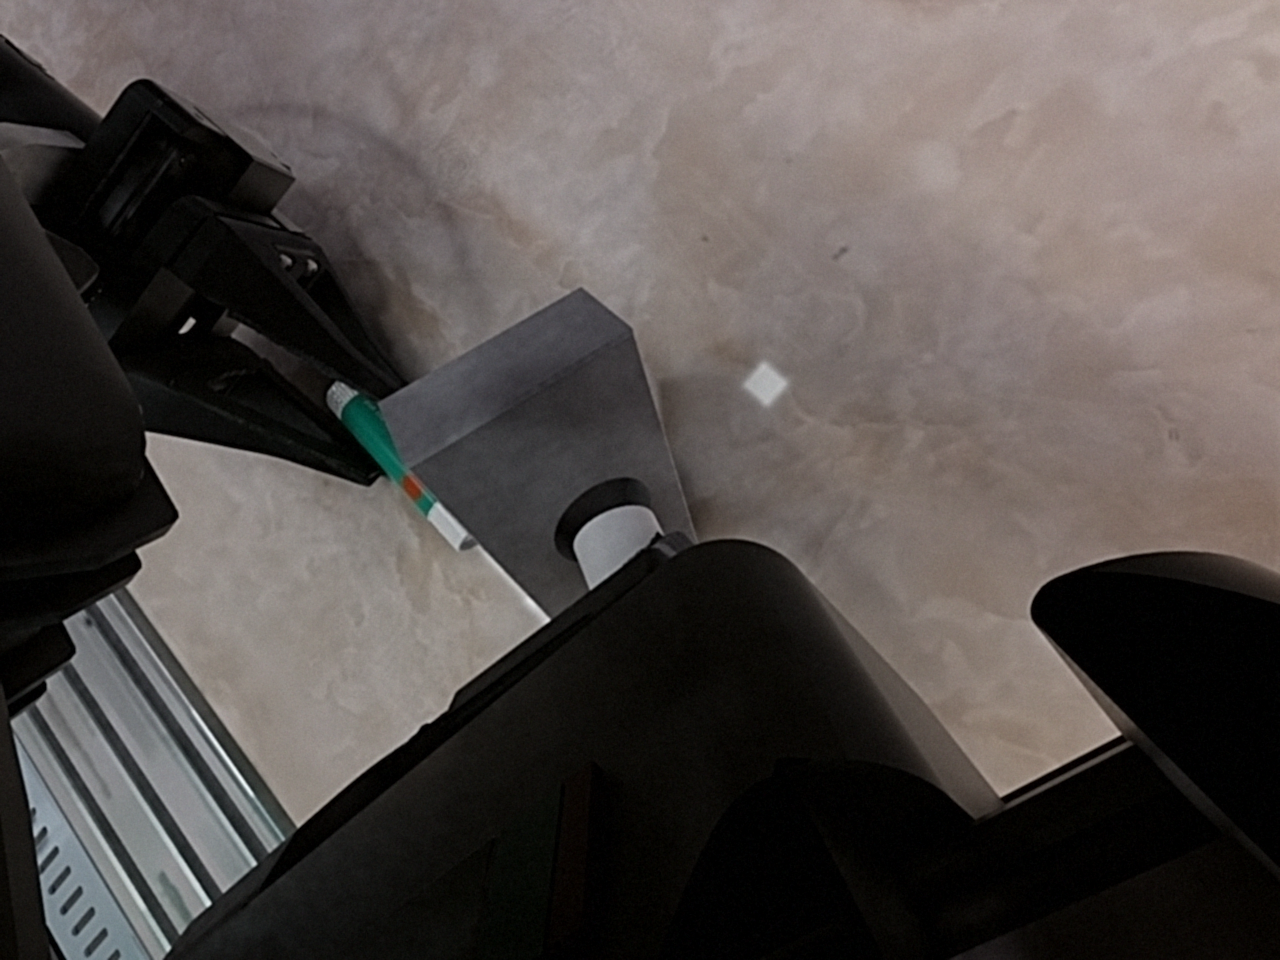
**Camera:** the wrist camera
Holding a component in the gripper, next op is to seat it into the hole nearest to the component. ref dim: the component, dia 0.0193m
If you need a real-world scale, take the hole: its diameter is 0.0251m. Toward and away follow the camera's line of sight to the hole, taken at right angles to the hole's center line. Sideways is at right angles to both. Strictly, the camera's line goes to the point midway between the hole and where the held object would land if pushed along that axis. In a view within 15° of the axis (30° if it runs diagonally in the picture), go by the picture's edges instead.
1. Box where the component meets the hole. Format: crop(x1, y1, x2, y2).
crop(510, 410, 710, 610)
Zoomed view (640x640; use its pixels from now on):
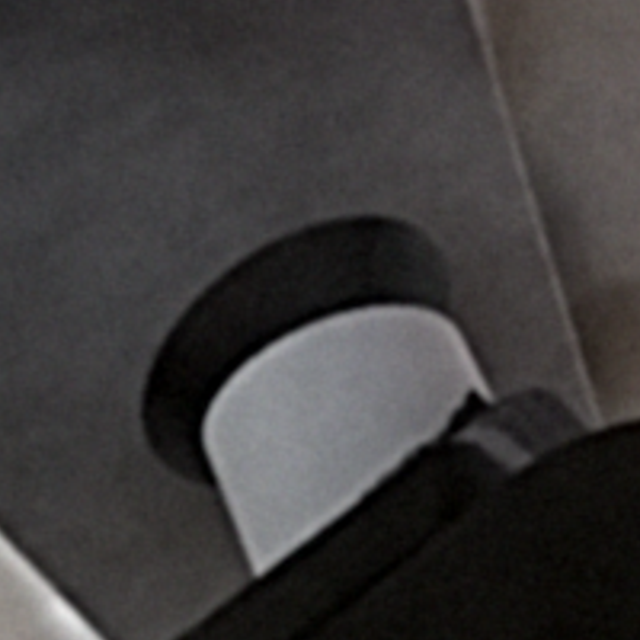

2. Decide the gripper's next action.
Tilt the component's rear end 10.6° to the right and 4.1° nearer to the camera, pivoting on its leading end. Then slide it straight in.
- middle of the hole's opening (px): (302, 356)
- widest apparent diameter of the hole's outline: 352 px
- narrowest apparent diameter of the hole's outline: 212 px
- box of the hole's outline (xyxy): [141, 215, 450, 485]
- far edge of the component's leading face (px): (377, 450)
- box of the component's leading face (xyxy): [204, 306, 462, 479]
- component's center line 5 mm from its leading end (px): (361, 454)
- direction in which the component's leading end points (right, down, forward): [-0.38, -0.73, 0.57]
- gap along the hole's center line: 4.6 mm
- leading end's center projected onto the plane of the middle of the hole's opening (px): (305, 354)
